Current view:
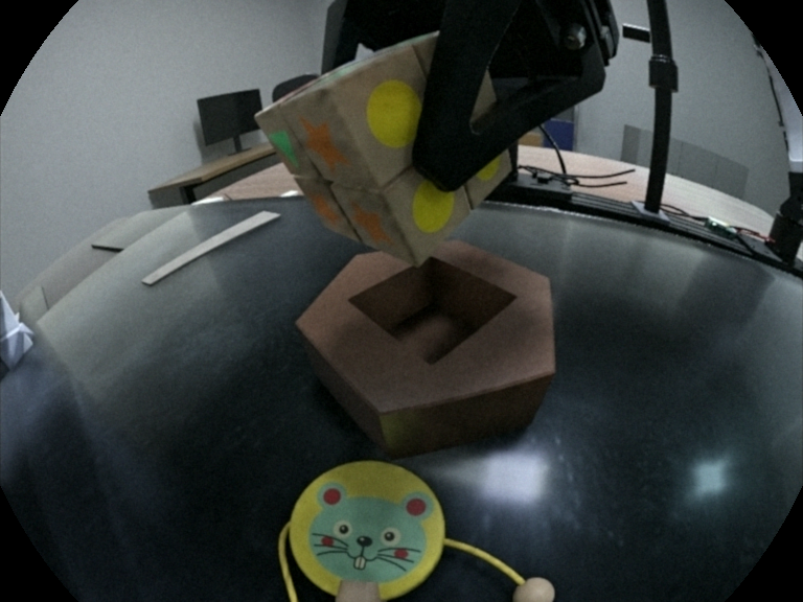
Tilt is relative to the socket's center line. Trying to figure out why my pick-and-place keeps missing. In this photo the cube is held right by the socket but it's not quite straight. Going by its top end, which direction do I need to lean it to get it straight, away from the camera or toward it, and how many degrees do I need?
Away from the camera, 14°

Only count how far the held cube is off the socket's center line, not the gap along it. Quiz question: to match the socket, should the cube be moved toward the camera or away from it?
Away from it

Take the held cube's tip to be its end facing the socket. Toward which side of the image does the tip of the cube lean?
Right

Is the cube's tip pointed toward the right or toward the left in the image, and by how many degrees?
Toward the right, 16°

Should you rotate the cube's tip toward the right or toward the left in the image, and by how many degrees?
Toward the left, 16°

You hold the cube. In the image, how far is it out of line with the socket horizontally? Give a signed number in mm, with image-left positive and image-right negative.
+5.0 mm

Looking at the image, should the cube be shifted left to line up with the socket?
No
